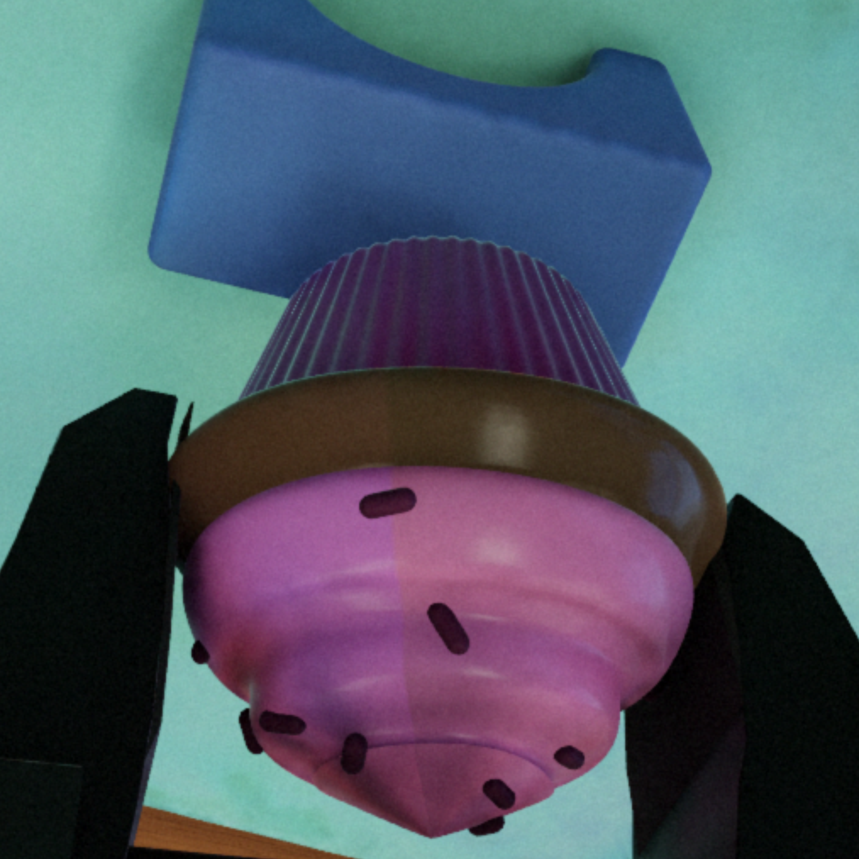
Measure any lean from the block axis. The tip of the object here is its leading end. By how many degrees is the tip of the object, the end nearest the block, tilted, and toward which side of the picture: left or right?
3.3° to the right
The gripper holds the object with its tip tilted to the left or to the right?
The tip is tilted to the right.
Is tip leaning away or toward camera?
toward
